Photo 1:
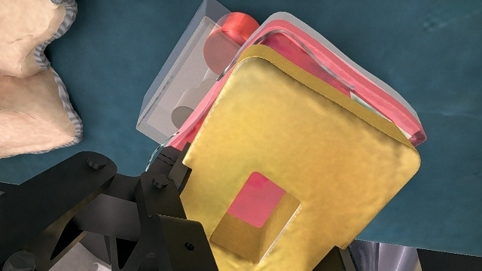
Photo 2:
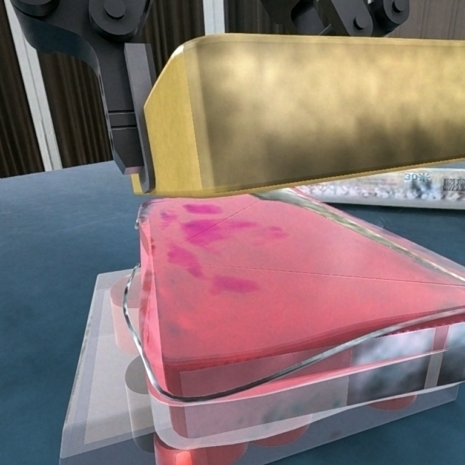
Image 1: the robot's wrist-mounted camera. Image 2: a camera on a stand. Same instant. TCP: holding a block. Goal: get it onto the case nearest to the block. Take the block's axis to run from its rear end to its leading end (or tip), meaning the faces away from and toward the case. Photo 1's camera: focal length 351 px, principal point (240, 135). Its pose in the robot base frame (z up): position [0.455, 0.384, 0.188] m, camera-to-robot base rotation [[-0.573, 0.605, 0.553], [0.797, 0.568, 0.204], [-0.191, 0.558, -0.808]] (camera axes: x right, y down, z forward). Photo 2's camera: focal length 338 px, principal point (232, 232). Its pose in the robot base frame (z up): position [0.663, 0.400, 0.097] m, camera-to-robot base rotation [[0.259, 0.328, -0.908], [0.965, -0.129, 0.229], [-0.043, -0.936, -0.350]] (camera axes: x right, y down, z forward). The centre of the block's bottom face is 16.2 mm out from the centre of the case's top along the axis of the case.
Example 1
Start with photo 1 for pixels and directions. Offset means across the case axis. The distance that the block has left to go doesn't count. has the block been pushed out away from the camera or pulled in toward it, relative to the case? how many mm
pulled in toward the camera, 0.8 mm

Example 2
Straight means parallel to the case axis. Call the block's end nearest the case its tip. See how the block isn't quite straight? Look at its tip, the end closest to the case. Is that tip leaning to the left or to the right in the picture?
Left

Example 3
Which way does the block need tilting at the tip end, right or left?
Right

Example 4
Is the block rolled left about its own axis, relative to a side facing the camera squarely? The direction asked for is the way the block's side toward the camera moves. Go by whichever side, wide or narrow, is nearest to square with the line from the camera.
no

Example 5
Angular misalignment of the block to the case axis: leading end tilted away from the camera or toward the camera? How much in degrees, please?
away, 11°

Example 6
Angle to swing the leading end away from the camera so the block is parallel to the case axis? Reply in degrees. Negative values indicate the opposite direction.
-11

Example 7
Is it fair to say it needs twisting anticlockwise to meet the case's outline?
No
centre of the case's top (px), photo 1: (260, 168)
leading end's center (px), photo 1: (256, 189)
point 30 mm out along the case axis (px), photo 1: (250, 213)
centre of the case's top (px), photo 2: (256, 227)
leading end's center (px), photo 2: (254, 182)
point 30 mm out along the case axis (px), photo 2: (254, 141)
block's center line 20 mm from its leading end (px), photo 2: (248, 123)
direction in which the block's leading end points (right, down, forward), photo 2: [0.12, 0.98, 0.16]
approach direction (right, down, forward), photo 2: [0.04, 0.94, 0.35]
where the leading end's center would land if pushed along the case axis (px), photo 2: (255, 226)
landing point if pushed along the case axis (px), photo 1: (262, 167)

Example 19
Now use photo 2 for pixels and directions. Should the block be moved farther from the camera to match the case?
No
